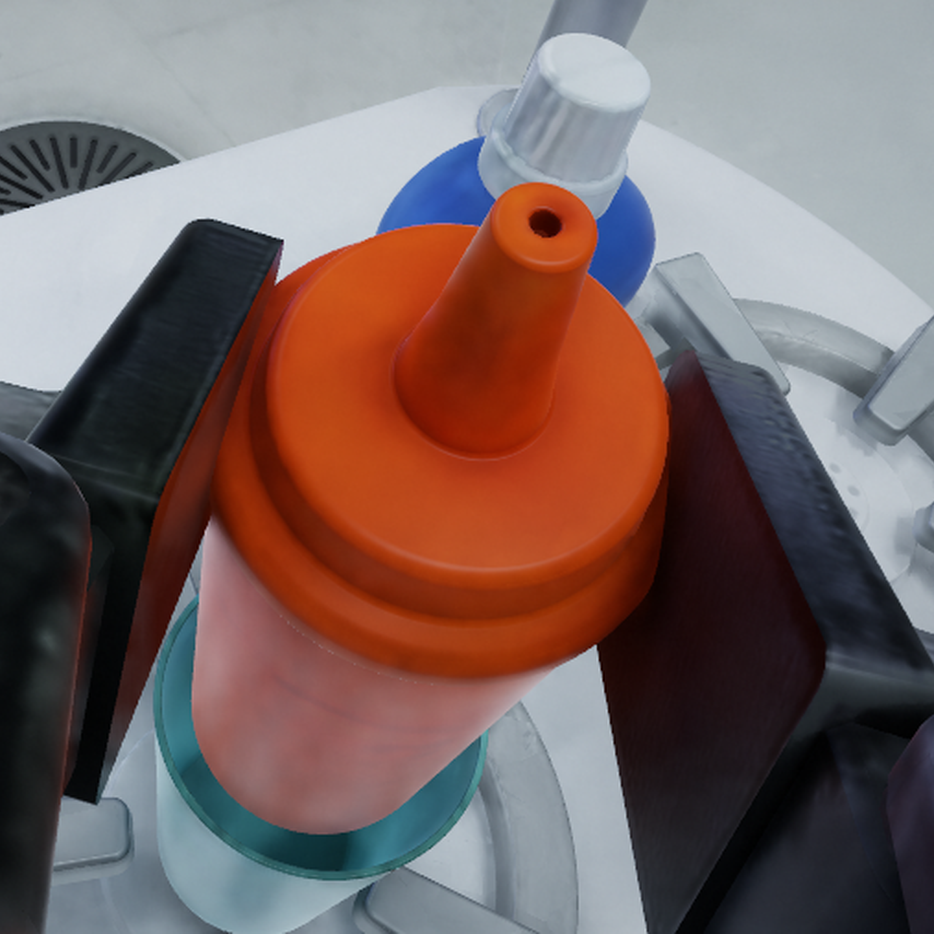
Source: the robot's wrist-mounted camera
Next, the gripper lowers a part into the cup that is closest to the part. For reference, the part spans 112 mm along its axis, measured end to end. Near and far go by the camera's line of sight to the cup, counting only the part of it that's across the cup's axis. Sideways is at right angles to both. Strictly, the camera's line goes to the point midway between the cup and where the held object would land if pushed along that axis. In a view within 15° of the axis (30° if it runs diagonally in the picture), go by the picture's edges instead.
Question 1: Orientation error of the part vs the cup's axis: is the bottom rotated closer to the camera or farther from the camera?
farther
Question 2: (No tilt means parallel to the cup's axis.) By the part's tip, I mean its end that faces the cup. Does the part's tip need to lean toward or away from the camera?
It needs to lean toward the camera.
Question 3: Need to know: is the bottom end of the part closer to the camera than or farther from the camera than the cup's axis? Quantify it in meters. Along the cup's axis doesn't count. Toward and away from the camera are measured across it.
0.003 m closer
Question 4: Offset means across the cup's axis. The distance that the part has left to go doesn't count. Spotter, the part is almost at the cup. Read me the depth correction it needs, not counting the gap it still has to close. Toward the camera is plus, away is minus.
-3 mm
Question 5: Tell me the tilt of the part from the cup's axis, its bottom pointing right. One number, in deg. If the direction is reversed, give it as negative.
0
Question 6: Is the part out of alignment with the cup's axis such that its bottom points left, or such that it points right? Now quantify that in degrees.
0°
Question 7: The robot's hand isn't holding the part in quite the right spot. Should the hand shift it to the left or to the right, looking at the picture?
It should shift it to the right.
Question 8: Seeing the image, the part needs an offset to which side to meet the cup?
The right
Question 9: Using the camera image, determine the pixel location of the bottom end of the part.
(318, 701)
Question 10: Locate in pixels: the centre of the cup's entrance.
(324, 700)
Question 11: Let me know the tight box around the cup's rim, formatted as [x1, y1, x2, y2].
[161, 557, 480, 870]
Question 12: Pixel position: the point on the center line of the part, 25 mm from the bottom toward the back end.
(341, 653)
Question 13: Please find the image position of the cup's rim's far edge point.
(387, 575)
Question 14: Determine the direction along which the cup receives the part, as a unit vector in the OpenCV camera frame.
[-0.17, 0.58, 0.80]
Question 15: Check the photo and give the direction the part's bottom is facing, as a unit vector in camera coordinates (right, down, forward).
[-0.09, 0.45, 0.89]
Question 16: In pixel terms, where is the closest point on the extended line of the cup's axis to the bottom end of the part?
(331, 686)
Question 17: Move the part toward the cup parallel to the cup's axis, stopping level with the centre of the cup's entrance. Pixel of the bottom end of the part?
(311, 715)
